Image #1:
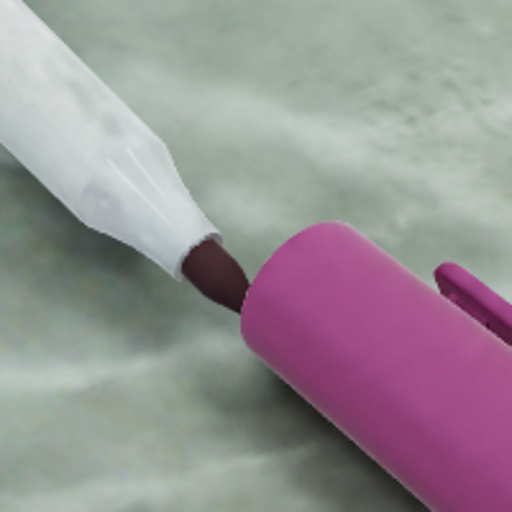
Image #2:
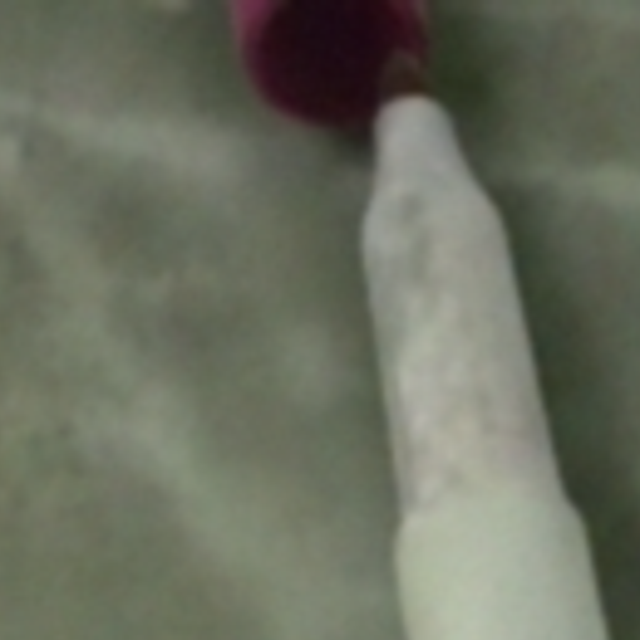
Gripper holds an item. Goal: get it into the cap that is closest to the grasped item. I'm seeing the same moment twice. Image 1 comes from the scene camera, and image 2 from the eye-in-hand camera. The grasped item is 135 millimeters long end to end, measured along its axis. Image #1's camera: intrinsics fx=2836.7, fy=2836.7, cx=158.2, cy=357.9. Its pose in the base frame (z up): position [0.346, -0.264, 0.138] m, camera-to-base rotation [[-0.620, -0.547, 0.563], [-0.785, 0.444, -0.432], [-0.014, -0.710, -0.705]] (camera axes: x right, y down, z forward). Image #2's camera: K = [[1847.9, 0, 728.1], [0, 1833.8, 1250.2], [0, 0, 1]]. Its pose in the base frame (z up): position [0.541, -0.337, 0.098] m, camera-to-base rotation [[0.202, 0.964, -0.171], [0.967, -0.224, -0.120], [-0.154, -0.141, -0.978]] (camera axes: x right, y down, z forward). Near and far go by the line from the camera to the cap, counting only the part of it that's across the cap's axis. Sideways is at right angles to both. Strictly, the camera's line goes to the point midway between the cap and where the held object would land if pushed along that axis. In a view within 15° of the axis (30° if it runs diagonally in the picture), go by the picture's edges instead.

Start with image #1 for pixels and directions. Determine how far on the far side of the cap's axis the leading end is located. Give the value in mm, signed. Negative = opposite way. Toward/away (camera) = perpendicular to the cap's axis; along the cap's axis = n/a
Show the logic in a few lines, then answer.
Image #1: leading end at [252, 309], cap at [300, 288]
Image #2: leading end at [400, 59], cap at [337, 57]
Let g be the gap along the axis, d the offset away from image #1's camera, and s the offset downward in image #1
s ≈ 3.2 mm
In image #1 it looks 1.6 mm out along the axis: 0.84 g - 0.55 d + 0.01 s = 1.6
In image #2 it looks 0.5 mm out along the axis: 0.72 g + 0.64 d + 0.27 s = 0.5
Solving: g = 0.9 mm, d = -1.5 mm
So: -1.5

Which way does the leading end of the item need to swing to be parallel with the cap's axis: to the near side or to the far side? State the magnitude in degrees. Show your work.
Leading end at [252, 309]
20 mm back along its center line: [70, 131]
If it were straight, that would be at [73, 159]
The difference has a component of 22.2 px to the near side
At about 8.8 px/mm, that's 22.2 / 8.8 = 2.5 mm
Its rear end leans asin(2.5 / 20) = 7° that way, so its leading end points to the far side
So: 7° to the near side

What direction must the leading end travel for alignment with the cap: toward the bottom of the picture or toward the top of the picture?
up
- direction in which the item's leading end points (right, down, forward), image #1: [0.62, 0.64, -0.45]
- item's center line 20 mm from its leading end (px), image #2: [448, 323]
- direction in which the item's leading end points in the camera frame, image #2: [-0.19, -0.93, 0.31]
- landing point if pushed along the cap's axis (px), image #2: [397, 46]
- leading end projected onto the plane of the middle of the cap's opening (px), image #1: [260, 316]

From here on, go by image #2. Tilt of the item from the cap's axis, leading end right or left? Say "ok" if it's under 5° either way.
ok

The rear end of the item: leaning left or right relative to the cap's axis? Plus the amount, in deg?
1° left

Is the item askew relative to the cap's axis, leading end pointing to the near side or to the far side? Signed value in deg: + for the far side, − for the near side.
8

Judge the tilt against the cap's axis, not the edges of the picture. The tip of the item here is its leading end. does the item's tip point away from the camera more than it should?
yes
